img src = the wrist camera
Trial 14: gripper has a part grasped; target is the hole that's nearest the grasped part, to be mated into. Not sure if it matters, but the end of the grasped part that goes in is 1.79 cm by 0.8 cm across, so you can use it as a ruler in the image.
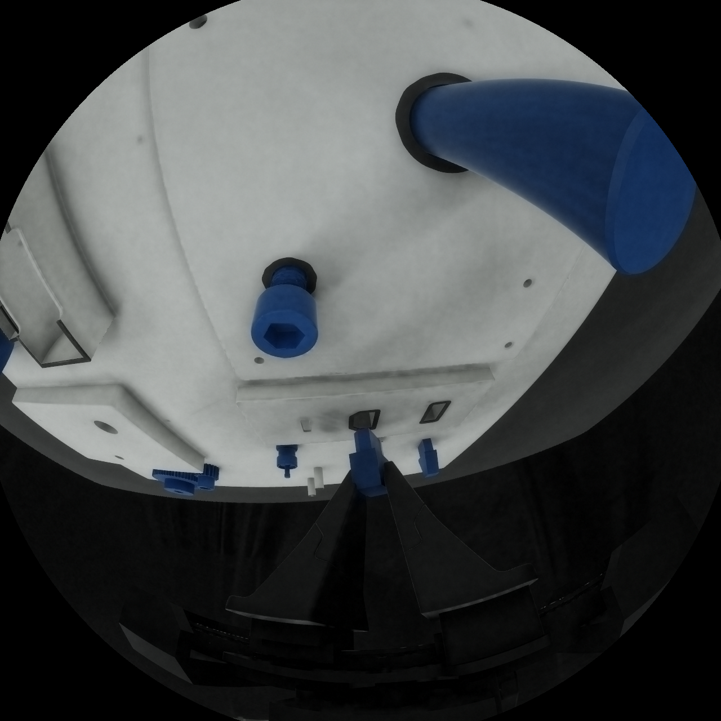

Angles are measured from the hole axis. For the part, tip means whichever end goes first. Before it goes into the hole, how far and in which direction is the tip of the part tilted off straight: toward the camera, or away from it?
3° away from the camera
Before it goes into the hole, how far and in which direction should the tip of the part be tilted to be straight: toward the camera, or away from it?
3° toward the camera
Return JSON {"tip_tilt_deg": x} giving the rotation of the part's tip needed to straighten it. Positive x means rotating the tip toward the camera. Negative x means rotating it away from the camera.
{"tip_tilt_deg": 3}
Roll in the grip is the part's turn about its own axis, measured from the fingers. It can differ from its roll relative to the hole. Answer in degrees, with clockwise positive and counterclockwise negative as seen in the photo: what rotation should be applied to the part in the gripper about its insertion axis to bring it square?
+7°
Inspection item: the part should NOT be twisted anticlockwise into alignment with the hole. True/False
True
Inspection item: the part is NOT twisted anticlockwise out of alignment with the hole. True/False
False
